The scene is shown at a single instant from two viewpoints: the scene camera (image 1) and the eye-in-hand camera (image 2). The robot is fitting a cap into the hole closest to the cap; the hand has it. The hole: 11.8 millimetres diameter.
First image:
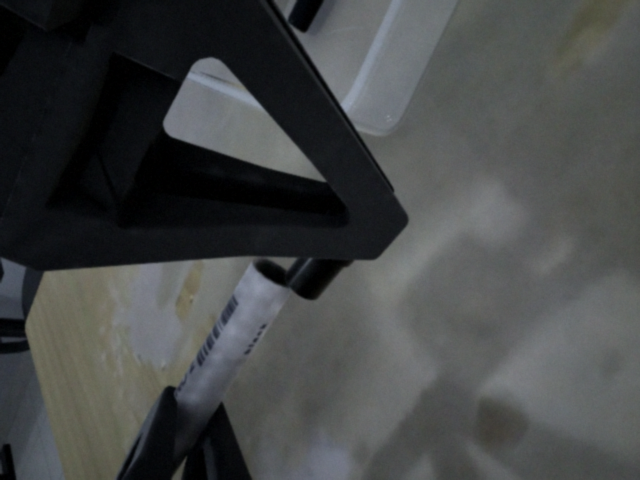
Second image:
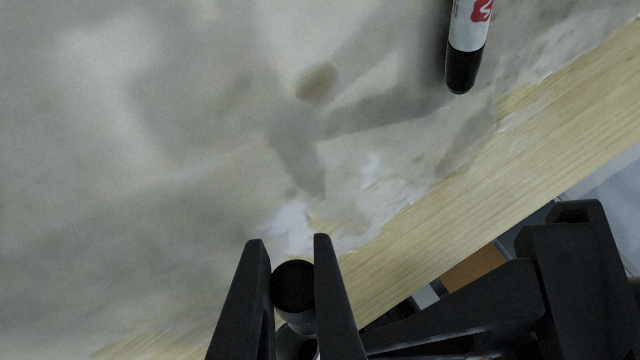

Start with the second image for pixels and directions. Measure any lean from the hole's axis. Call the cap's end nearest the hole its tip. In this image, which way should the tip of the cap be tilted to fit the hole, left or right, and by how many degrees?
Right, 8 degrees
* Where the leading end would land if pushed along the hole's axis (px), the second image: [309, 315]
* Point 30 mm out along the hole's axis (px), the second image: [257, 318]
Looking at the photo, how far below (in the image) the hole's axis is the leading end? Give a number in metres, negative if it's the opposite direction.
-0.0078
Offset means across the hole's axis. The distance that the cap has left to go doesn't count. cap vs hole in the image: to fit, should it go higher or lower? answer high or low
low
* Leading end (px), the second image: [307, 314]
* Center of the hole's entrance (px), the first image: [274, 272]
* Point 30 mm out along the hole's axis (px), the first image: [329, 182]
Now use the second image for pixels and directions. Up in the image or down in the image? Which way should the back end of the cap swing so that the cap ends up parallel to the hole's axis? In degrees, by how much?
Down, 2 deg
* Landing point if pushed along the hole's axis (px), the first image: [299, 289]
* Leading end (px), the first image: [301, 285]
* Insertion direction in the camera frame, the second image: [0.25, 0.47, 0.85]
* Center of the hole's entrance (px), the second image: [295, 345]
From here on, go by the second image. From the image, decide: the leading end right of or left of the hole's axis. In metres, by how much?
Right, 0.0036 m
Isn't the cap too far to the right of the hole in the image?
Yes
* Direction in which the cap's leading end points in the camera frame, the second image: [0.11, 0.51, 0.85]
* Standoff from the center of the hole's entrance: 0.0012 m
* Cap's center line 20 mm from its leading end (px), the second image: [297, 290]
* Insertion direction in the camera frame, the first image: [-0.52, 0.81, 0.28]
